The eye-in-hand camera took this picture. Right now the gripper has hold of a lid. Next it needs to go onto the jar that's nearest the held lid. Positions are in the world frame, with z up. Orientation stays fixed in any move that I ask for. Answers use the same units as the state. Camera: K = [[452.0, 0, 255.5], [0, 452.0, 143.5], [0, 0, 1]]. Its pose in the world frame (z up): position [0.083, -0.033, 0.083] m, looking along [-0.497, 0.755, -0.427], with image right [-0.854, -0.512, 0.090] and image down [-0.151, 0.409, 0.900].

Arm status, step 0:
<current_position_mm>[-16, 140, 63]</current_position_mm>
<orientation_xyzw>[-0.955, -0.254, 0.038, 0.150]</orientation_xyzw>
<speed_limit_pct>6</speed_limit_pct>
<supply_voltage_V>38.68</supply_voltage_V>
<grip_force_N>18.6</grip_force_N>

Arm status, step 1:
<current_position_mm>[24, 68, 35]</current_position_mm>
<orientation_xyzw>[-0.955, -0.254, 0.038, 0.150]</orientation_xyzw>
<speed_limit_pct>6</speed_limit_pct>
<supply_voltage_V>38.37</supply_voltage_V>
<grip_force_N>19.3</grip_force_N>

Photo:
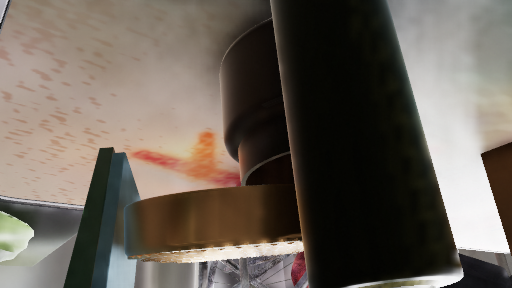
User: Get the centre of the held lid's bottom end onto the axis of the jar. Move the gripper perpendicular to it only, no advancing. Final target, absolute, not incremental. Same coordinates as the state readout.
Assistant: [-1, 61, 35]
